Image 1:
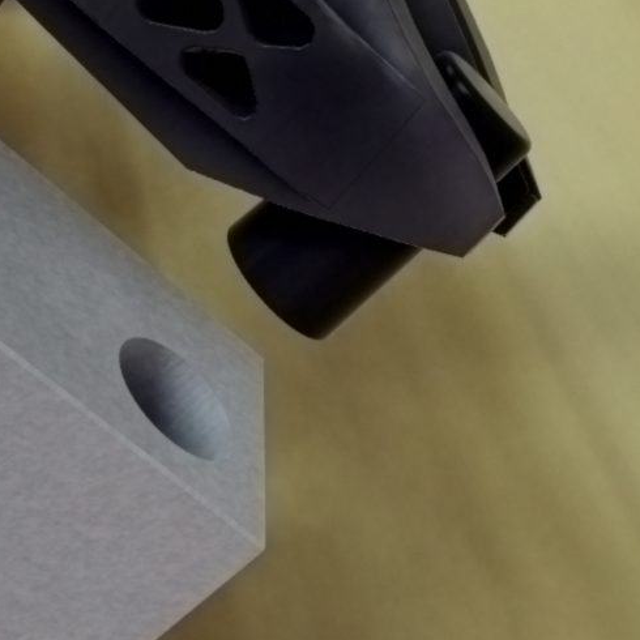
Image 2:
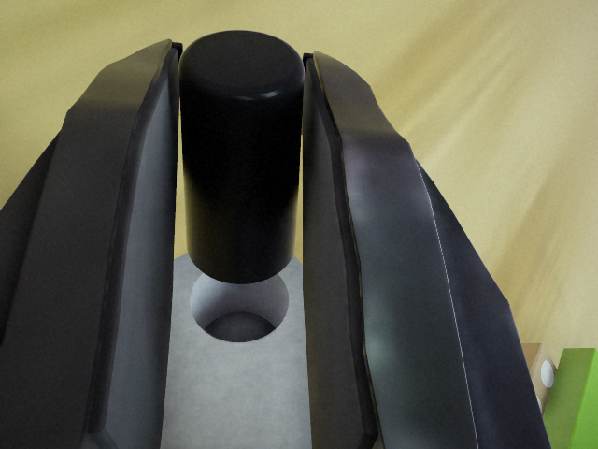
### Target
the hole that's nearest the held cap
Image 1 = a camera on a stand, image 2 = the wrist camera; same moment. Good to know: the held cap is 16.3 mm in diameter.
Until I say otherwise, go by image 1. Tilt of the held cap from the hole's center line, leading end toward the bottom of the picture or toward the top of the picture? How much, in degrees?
1° up

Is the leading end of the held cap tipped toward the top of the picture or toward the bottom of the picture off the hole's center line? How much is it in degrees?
1° up

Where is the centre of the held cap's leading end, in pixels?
(278, 282)

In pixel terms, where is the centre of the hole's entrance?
(177, 397)

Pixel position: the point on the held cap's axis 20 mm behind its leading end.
(414, 164)

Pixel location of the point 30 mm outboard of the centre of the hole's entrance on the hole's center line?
(367, 226)

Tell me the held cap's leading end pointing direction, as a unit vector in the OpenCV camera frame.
[-0.71, 0.63, 0.30]

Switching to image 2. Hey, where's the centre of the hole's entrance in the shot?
(239, 298)

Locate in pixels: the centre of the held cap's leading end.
(241, 241)

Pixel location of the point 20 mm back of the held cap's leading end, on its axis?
(242, 135)

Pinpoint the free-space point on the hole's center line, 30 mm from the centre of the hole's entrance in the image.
(239, 175)

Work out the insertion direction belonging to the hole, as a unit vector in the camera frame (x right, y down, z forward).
[-0.08, 0.66, 0.75]

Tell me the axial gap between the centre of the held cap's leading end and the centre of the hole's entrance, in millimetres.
18.3

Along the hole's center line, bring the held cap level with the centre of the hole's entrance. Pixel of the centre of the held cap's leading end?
(241, 307)

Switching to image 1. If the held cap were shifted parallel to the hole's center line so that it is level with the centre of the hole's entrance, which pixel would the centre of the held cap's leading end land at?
(166, 384)

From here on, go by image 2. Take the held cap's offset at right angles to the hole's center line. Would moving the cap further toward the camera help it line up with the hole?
No

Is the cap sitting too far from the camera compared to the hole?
No
